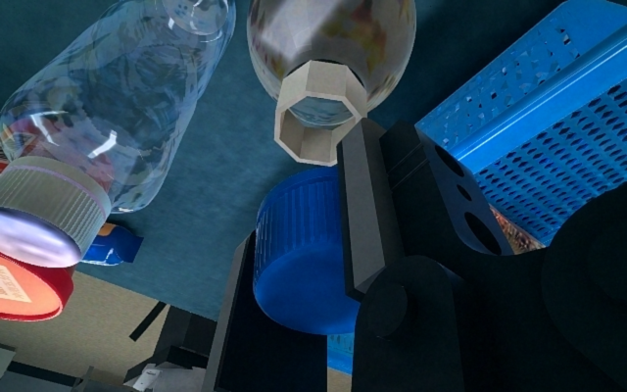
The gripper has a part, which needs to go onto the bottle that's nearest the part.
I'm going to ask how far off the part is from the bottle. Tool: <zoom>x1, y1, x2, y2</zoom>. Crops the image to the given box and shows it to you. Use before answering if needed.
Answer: <zoom>200, 50, 520, 370</zoom>
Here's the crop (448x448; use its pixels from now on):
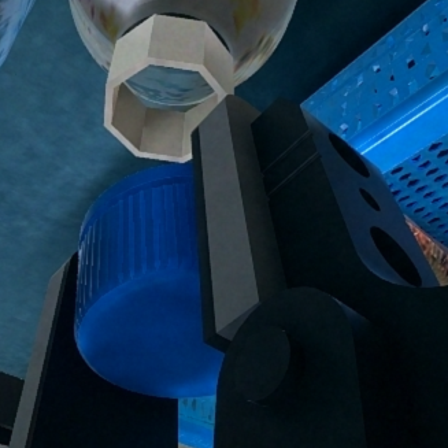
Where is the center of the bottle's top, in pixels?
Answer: (167, 114)
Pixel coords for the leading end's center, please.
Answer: (182, 241)
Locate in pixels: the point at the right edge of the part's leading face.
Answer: (282, 243)
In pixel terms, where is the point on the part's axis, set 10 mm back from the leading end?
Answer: (187, 294)
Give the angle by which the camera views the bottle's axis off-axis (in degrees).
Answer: 38
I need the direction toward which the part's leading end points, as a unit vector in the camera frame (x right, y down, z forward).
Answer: [-0.03, -0.67, 0.74]
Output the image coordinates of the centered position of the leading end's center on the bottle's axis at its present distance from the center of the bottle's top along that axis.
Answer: (152, 239)
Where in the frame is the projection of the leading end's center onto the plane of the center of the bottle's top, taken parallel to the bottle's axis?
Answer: (191, 115)
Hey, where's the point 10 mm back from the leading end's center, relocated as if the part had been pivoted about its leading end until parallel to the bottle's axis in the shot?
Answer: (178, 298)
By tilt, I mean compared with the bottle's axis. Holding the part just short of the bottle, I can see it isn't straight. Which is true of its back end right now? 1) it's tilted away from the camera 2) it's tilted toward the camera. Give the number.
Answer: 2
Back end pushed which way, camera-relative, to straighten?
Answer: Away from the camera.
